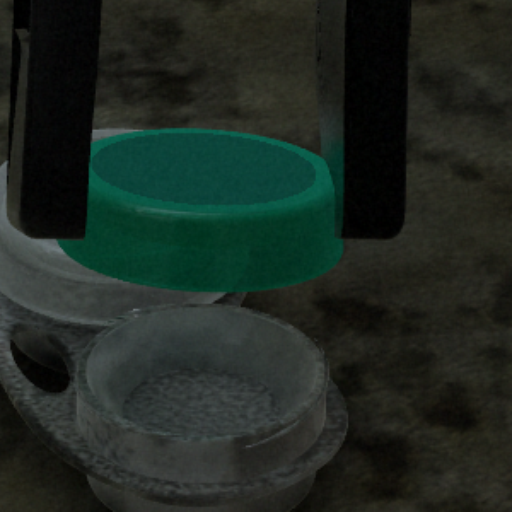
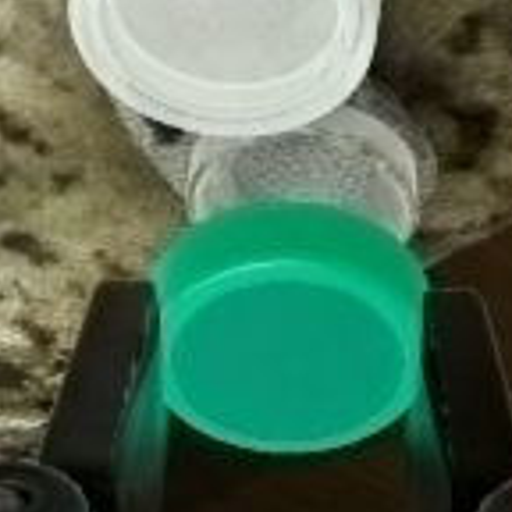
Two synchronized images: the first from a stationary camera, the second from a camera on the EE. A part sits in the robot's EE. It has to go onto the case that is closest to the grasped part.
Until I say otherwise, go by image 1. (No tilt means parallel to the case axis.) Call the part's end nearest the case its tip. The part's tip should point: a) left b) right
b
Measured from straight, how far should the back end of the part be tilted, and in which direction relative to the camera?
12°, toward the camera
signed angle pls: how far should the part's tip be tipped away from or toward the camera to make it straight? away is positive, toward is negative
+12°
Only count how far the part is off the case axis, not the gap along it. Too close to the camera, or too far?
Too far.
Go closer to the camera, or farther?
Closer.
